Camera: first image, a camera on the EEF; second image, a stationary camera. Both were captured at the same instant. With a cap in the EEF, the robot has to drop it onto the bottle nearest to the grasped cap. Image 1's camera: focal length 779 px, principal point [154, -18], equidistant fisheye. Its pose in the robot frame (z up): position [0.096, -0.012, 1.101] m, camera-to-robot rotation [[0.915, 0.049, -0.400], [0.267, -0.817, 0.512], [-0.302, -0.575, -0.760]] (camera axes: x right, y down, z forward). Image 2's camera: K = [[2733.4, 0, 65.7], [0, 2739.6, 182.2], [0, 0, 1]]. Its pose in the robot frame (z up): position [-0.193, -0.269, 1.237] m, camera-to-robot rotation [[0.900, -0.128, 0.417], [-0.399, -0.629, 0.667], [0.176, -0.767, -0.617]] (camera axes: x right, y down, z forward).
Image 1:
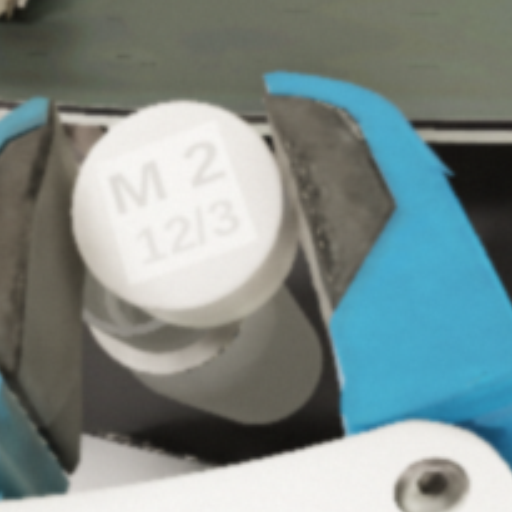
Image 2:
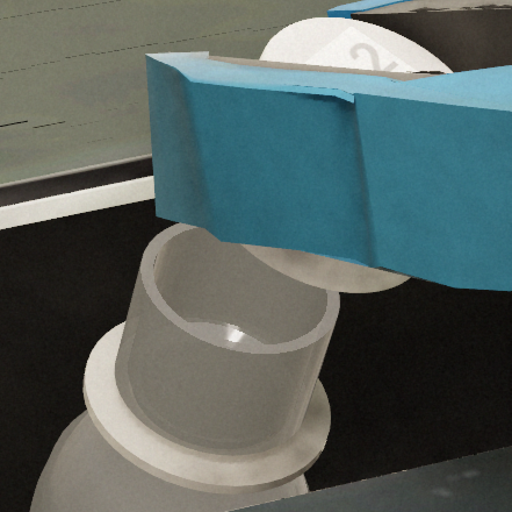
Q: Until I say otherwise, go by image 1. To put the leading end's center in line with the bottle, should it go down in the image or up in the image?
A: down
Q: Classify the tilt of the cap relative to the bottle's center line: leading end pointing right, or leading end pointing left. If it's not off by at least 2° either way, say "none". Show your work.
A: Leading end at [201, 230]
20 mm back along its center line: [181, 210]
If it were straight, that would be at [174, 198]
The difference has a component of 6.3 px right
At about 5.13 px/mm, that's 6.3 / 5.13 = 1.2 mm
Its back end leans asin(1.2 / 20) = 3° that way, so its leading end points left
Answer: left
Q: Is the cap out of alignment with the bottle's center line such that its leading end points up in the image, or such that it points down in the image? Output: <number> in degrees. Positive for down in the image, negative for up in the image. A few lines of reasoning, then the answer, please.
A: Leading end at [201, 230]
20 mm back along its center line: [181, 210]
If it were straight, that would be at [174, 198]
The difference has a component of 11.8 px down in the image
At about 4.91 px/mm, that's 11.8 / 4.91 = 2.4 mm
Its back end leans asin(2.4 / 20) = 7° that way, so its leading end points up in the image
Answer: -7
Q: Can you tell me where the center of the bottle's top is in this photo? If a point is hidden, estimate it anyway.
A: [130, 260]
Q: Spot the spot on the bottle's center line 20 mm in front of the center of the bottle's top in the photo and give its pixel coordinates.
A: [98, 233]
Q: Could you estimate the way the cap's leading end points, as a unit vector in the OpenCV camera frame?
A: [0.24, 0.48, 0.84]
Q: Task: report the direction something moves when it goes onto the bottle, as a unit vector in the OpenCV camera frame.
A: [0.30, 0.58, 0.76]
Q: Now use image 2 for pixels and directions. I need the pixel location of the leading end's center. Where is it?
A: [317, 206]
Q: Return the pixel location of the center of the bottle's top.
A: [240, 283]
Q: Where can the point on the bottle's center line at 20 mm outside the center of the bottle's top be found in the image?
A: [266, 194]
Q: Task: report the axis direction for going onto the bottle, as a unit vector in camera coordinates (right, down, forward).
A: [-0.18, 0.77, 0.62]
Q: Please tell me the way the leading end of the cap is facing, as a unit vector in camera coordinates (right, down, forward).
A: [-0.30, 0.71, 0.64]
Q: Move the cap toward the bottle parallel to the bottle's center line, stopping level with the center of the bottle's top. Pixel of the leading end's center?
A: [306, 241]
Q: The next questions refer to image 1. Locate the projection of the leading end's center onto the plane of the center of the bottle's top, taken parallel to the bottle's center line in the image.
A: [210, 242]
